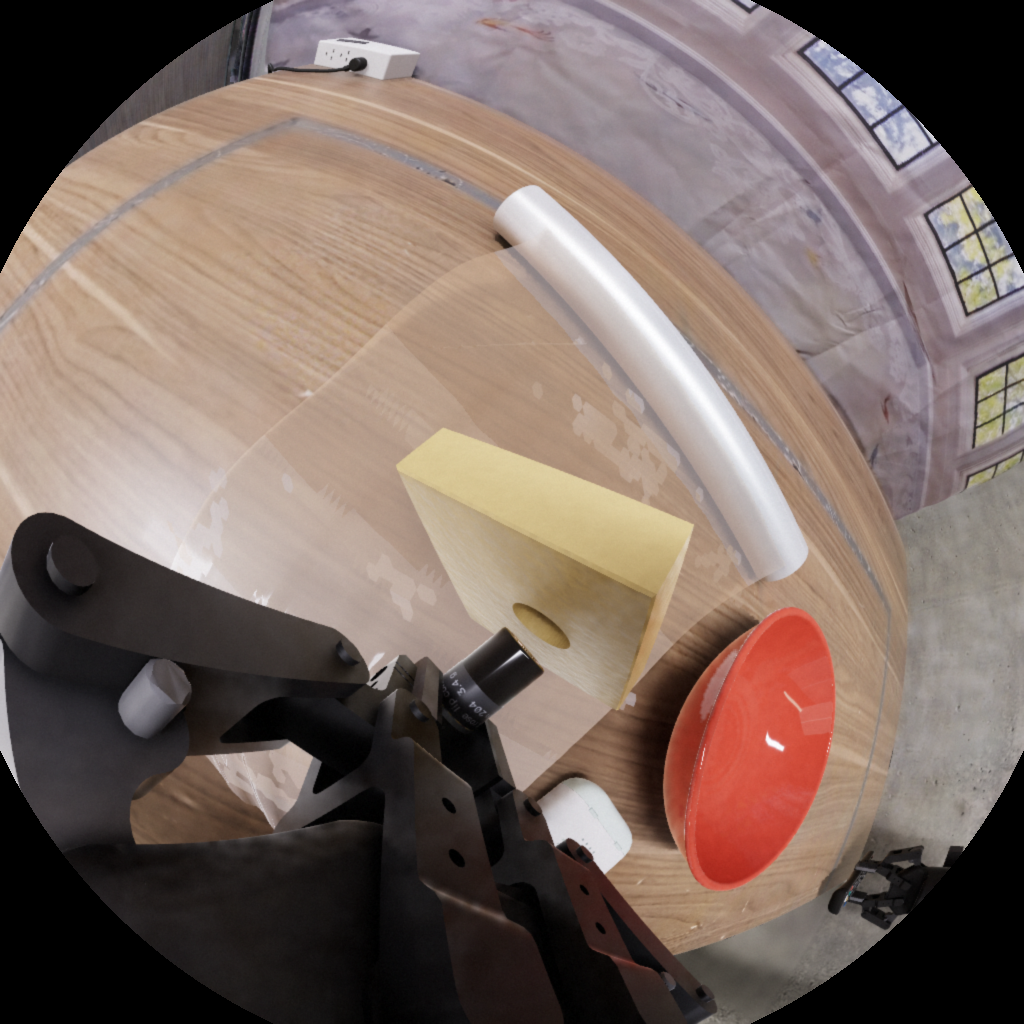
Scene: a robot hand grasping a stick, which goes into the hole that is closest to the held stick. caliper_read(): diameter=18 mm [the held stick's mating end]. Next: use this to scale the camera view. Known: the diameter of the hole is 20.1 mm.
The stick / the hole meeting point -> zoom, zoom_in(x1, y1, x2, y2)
zoom_in(410, 520, 640, 750)
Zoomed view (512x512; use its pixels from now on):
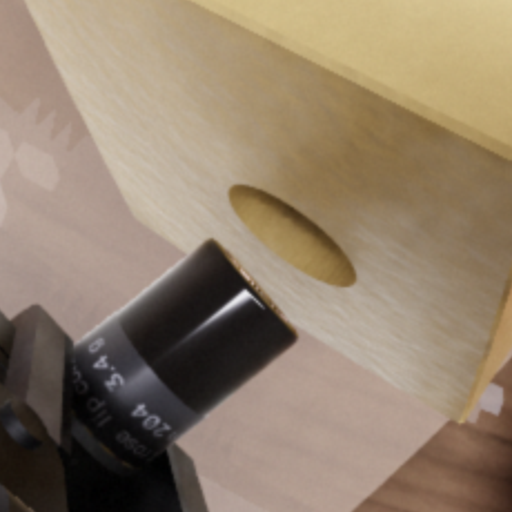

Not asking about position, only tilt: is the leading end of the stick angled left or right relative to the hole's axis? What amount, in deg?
11 degrees right

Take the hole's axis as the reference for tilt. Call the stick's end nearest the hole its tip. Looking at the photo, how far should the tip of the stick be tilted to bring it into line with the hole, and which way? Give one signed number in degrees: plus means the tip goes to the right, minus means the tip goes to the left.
-11°

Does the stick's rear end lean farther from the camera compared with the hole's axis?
Yes

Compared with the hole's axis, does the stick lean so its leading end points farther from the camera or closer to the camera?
Closer

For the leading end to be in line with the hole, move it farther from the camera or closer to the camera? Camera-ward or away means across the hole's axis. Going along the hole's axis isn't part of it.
Closer

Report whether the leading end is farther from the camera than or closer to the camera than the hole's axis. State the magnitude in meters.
0.005 m farther

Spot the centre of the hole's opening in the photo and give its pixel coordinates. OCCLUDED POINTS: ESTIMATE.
(290, 237)

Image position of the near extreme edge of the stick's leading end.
(253, 284)

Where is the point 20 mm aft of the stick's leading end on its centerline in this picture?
(140, 380)

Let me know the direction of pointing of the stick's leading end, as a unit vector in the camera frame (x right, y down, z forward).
[0.76, -0.63, 0.17]

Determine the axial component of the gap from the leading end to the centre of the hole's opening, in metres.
0.006

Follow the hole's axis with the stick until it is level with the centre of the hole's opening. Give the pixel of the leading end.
(286, 249)

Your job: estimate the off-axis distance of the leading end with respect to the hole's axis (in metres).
0.005
